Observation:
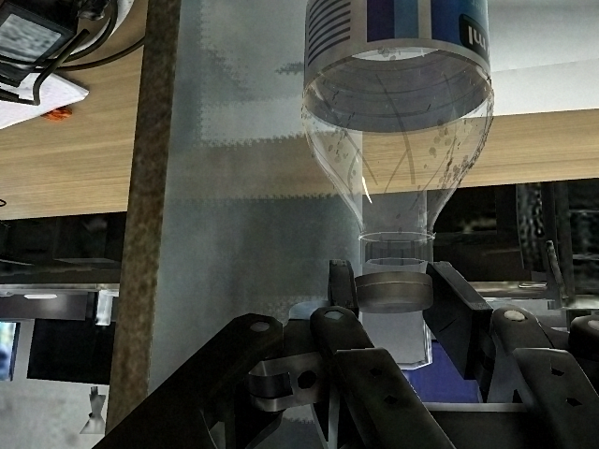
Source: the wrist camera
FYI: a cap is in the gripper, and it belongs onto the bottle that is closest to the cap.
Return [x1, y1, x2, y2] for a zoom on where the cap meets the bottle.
[340, 210, 470, 340]
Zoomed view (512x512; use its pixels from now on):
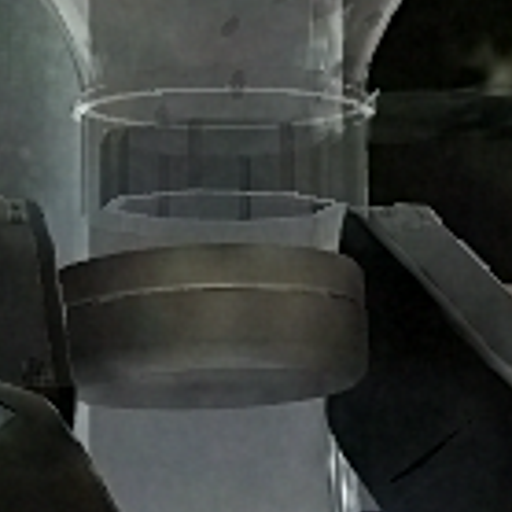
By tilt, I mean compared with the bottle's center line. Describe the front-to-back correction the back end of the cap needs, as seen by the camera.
Leaning away from the camera
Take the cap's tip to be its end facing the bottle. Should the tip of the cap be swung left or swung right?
It should be swung right.
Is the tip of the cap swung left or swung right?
It's swung left.
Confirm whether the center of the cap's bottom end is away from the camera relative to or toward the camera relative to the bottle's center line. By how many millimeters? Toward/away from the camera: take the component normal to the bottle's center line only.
Unclear from this view: probably between 9.0 mm toward and 2.0 mm away. I'd look again from closer, or from another side.
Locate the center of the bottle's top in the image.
[221, 207]
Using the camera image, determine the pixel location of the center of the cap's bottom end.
[199, 276]
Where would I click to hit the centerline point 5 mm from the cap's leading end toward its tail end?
[204, 335]
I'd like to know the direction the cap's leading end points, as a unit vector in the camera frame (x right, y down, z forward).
[-0.01, -0.95, 0.31]
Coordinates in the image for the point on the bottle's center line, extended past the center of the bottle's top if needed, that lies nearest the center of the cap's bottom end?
[222, 279]
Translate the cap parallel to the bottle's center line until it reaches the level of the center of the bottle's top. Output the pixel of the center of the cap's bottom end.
[199, 204]
